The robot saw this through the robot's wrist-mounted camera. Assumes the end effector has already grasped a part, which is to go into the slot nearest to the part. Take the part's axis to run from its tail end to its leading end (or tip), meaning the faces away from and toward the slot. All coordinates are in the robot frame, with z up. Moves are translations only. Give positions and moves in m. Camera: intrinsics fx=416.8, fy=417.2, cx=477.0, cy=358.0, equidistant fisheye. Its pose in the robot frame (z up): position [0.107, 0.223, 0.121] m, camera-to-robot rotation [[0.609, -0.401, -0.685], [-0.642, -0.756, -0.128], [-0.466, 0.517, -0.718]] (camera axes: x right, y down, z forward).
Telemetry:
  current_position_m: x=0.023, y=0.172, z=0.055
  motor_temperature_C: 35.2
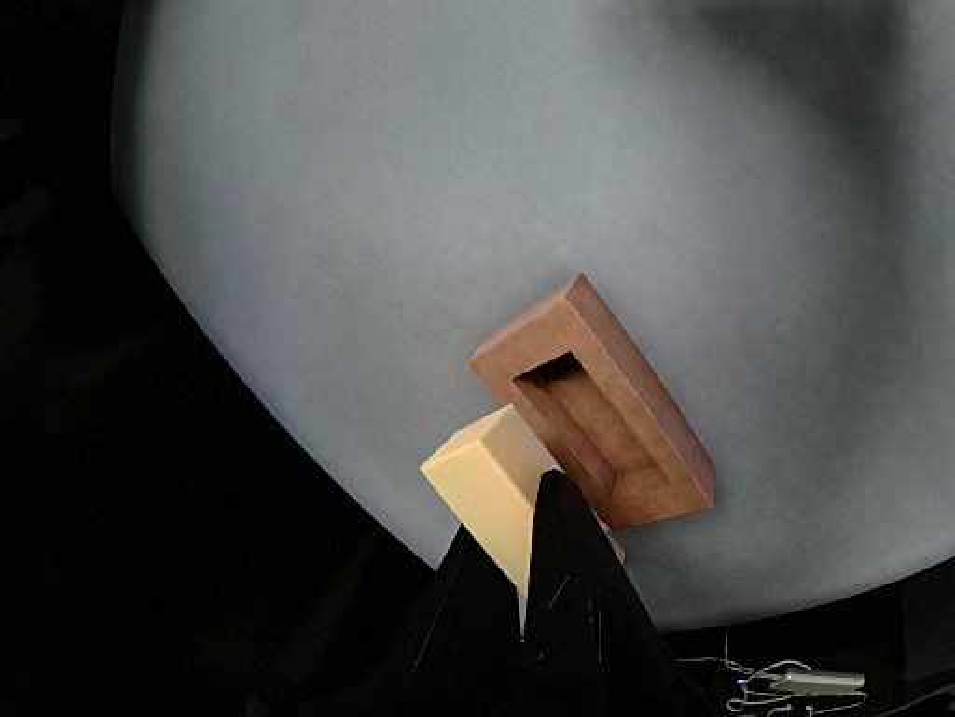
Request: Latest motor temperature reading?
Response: 35.2 C
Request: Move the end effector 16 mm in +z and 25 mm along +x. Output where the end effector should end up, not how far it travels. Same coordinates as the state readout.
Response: x=0.048, y=0.172, z=0.071
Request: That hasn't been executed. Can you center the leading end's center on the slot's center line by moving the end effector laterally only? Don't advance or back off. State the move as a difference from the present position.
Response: x=0.006, y=-0.005, z=0.000
